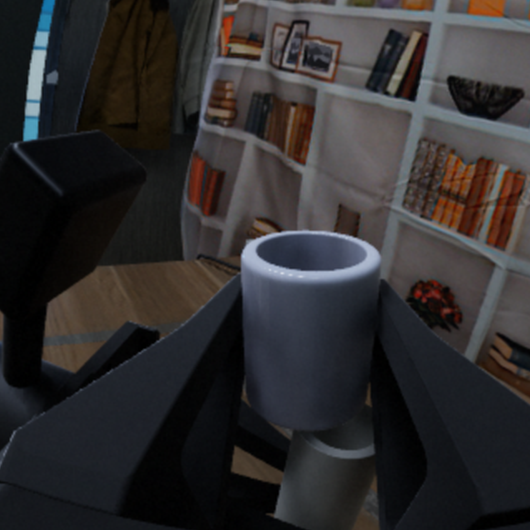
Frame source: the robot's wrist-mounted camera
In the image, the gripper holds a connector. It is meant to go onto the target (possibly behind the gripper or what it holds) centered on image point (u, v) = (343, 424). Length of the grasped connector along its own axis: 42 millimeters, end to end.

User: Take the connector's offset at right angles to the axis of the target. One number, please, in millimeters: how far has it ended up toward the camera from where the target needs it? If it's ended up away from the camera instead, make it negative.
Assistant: -5 mm
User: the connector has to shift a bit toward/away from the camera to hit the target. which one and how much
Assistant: toward, 5 mm
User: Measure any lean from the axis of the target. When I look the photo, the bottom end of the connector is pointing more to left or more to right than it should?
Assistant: right
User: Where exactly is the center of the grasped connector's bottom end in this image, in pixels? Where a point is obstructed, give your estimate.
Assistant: [306, 392]
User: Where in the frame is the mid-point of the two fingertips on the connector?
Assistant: [310, 293]
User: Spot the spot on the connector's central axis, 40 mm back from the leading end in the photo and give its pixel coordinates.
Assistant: [311, 258]
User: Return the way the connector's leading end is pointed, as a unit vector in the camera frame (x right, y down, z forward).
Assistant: [-0.04, 0.97, 0.25]
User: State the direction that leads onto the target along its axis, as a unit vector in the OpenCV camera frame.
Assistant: [-0.18, 0.96, 0.24]
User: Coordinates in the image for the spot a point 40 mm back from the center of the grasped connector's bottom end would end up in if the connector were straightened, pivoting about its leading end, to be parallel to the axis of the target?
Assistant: [334, 260]
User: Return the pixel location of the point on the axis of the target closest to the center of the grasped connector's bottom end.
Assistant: [346, 413]
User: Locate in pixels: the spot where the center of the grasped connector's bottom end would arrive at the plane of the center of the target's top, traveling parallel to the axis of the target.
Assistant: [304, 403]
